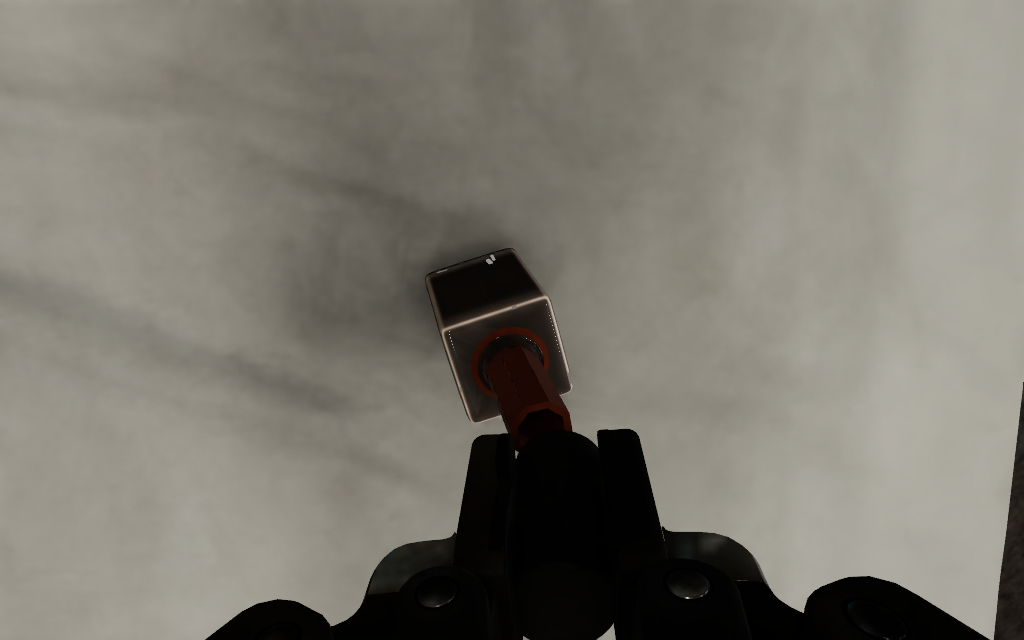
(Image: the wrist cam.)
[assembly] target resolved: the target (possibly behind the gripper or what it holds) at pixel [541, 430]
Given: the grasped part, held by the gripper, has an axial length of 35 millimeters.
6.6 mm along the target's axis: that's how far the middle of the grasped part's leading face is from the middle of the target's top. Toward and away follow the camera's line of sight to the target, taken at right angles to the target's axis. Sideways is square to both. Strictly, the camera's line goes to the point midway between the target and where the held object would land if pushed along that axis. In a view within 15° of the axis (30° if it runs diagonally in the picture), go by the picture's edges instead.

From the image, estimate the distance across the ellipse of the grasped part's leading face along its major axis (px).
90 px
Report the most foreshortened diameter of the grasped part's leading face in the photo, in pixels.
74 px
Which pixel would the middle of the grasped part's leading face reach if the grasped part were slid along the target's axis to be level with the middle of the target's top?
(551, 449)
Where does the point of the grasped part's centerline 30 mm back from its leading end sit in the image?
(561, 583)
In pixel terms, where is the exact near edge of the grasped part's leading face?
(543, 431)
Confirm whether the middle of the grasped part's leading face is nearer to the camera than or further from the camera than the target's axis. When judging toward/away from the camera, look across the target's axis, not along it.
Further
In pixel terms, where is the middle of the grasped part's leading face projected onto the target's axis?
(549, 448)
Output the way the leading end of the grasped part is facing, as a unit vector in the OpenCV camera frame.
[0.05, -0.41, 0.91]
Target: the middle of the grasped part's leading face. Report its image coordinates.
(560, 467)
